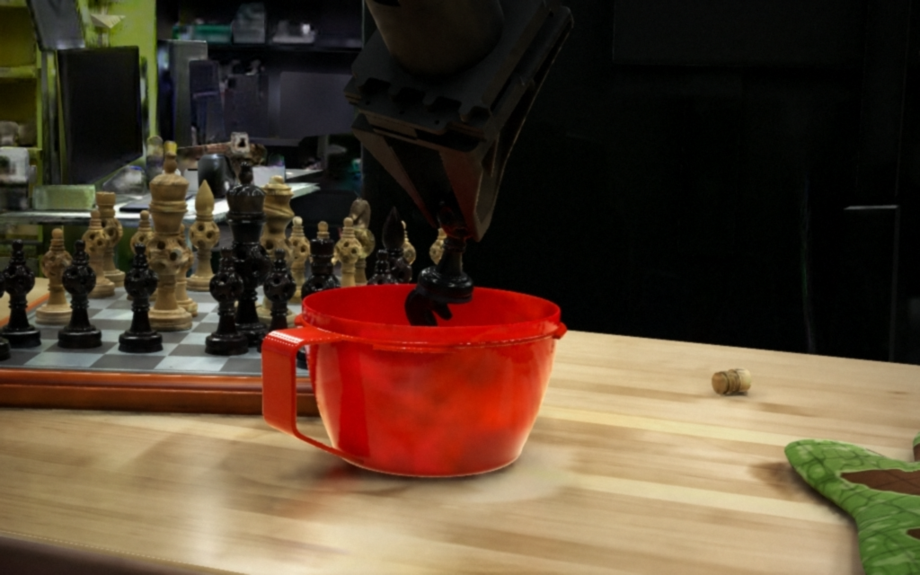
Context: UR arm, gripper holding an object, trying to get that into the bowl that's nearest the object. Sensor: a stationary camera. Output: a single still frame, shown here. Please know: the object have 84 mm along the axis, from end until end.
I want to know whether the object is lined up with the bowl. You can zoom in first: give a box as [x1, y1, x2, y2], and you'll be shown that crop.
[160, 80, 600, 520]
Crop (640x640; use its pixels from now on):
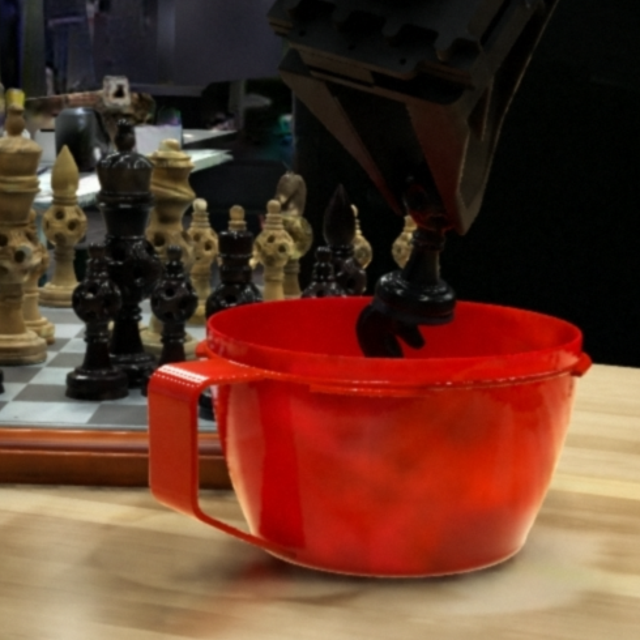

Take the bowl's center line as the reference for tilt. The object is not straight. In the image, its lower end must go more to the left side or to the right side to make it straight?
right

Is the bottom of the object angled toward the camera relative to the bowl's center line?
No

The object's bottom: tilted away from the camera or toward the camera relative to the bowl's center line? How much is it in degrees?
Away, 11°

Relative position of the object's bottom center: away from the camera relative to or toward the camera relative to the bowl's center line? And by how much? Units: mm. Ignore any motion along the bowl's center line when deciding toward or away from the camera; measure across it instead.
Can't tell exactly from this view: probably between 8 mm toward and 5 mm away. I'd look again from closer, or from another side.
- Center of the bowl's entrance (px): (395, 325)
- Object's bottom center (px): (413, 310)
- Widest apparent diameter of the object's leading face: 84 px
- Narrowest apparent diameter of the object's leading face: 28 px
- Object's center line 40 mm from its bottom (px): (434, 208)
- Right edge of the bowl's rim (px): (577, 331)
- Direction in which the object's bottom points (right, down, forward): [-0.20, 0.92, 0.33]
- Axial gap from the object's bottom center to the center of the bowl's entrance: 6 mm
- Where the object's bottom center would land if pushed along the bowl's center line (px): (412, 326)
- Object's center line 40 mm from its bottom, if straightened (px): (416, 201)
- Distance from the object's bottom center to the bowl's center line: 7 mm
